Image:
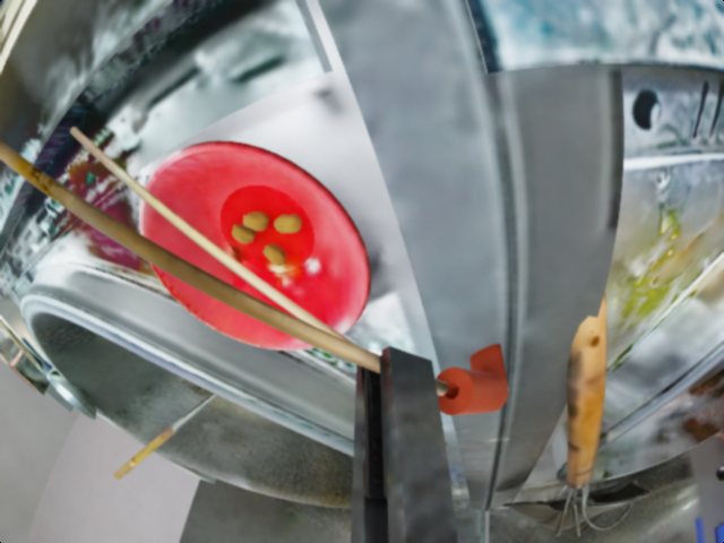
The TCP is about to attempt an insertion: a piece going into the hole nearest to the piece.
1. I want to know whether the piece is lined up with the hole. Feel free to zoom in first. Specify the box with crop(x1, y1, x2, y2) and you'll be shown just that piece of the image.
crop(390, 330, 510, 450)
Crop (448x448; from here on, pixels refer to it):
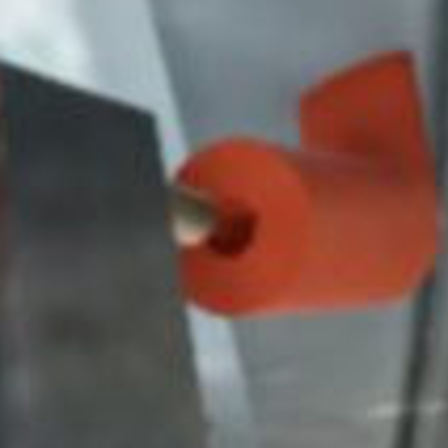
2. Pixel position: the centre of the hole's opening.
(229, 227)
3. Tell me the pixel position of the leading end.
(199, 221)
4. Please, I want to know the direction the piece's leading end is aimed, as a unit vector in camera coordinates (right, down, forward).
[0.79, 0.46, 0.40]
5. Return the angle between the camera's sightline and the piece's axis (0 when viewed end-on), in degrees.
43
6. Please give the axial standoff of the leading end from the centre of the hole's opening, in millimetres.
2.4
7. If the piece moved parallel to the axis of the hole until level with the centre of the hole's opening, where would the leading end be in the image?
(210, 222)
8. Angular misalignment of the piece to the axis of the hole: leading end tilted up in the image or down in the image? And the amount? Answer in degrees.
Unclear from this view: somewhere between 8° up and 29° down. I'd look again from closer, or from another side.
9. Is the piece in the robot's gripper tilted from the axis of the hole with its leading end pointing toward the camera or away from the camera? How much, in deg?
Can't tell exactly from this view: probably between 29° toward and 8° away. A closer look or another angle would help.
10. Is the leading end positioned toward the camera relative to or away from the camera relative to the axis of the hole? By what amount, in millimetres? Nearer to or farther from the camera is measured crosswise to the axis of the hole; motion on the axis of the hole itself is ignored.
2.8 mm away
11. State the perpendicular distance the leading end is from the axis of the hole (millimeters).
2.9
